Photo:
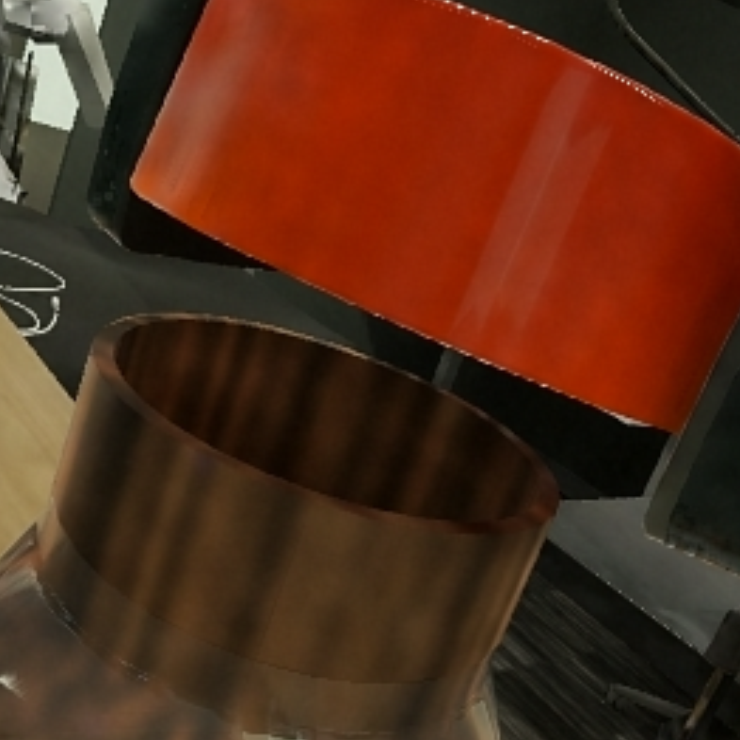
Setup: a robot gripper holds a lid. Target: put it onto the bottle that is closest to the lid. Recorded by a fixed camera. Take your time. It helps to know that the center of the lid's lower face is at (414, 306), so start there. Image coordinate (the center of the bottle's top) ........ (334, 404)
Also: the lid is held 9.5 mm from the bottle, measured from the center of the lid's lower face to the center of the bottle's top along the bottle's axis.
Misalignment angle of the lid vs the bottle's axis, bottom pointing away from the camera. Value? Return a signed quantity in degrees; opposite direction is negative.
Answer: -7
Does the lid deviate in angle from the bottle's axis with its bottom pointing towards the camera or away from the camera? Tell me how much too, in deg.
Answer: towards, 7°
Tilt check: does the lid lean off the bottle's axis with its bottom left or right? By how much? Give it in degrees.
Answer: left, 3°
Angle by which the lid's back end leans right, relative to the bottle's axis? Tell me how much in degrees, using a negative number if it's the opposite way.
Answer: 3
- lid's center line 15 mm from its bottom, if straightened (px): (488, 112)
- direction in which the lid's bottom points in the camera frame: [-0.40, 0.91, 0.10]
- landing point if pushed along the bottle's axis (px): (371, 419)
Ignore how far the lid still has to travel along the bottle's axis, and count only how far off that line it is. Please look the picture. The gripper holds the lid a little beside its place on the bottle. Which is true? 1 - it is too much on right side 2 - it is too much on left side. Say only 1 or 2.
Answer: 1
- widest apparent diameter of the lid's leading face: 625 px
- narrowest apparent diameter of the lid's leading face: 37 px
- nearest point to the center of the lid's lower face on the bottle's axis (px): (376, 291)
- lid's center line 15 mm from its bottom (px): (497, 118)
